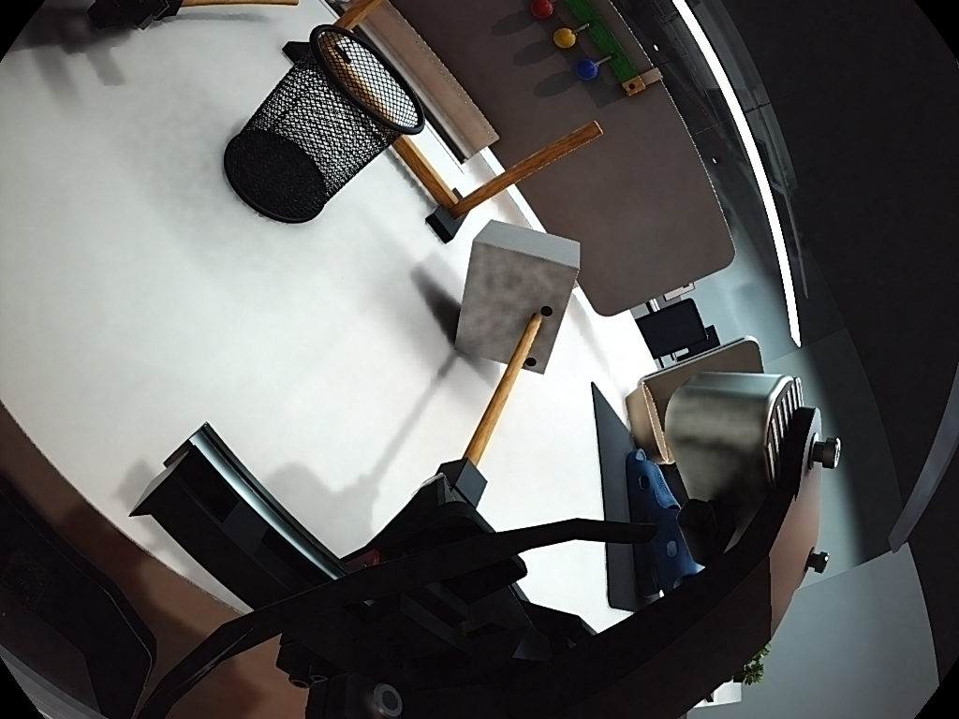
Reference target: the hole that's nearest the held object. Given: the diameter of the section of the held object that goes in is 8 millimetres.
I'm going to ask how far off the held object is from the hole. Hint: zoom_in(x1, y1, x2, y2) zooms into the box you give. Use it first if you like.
zoom_in(480, 270, 580, 370)
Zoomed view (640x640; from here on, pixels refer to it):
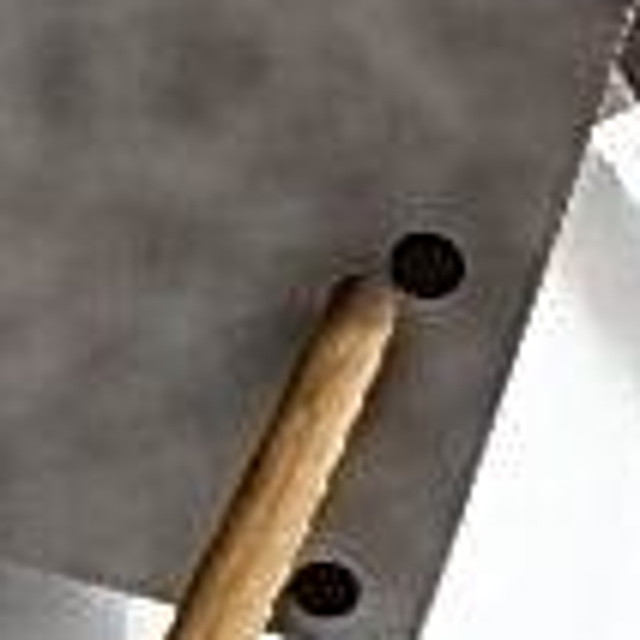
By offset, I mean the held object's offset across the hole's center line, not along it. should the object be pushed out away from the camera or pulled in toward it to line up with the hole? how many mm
pulled in toward the camera, 5.4 mm
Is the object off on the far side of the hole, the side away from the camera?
Yes
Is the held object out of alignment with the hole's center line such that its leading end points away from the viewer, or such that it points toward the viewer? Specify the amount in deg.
0.7° away
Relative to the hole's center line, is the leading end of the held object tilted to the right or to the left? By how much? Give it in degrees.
5.2° right
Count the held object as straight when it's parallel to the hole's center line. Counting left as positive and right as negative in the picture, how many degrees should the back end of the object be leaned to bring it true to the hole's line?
-5.2°
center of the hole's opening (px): x=426, y=265
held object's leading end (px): x=366, y=300
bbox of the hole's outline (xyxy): [389, 232, 464, 298]
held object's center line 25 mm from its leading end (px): x=320, y=400
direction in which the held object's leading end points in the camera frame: [0.32, -0.52, 0.79]
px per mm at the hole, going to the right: 8.6
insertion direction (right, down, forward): [0.23, -0.56, 0.80]
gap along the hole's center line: 1.7 mm
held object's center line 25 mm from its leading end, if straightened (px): x=340, y=407
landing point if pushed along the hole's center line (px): x=367, y=294
